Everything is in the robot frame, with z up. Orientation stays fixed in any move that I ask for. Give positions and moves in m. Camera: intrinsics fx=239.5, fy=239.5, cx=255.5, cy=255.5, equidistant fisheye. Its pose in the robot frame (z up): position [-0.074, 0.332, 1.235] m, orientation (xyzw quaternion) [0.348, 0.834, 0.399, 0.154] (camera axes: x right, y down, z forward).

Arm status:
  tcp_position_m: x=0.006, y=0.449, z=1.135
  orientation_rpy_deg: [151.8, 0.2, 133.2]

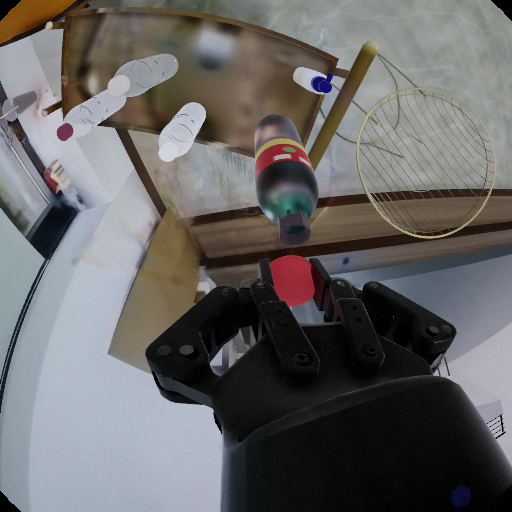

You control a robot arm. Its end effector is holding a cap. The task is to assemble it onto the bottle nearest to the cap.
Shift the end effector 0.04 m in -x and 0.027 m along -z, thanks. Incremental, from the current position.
x=-0.040, y=0.000, z=-0.027
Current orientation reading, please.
[151.8, 0.2, 133.2]
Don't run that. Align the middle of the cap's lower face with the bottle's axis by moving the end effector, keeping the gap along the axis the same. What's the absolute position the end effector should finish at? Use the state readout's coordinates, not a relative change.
x=-0.001, y=0.454, z=1.135
